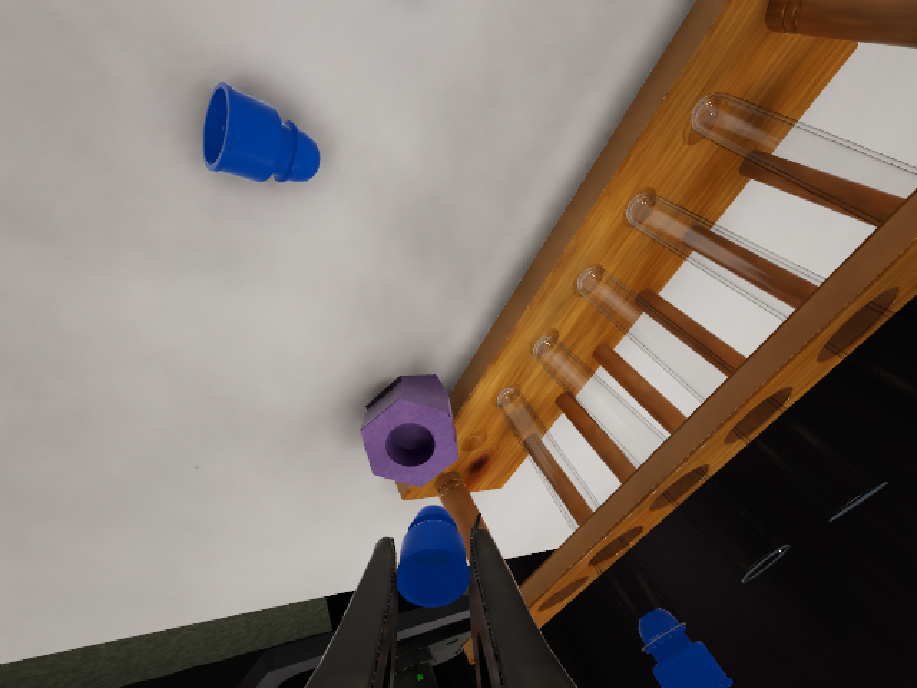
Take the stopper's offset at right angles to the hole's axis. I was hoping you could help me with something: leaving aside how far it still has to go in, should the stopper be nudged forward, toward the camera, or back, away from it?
back

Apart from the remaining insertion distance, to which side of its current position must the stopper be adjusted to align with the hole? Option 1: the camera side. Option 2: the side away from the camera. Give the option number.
2

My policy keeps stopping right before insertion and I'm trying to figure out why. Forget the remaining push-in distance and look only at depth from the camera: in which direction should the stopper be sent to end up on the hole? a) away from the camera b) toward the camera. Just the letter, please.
a

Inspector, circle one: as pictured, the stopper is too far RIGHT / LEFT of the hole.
Right

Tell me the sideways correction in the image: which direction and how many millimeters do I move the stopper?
Left, 8 mm
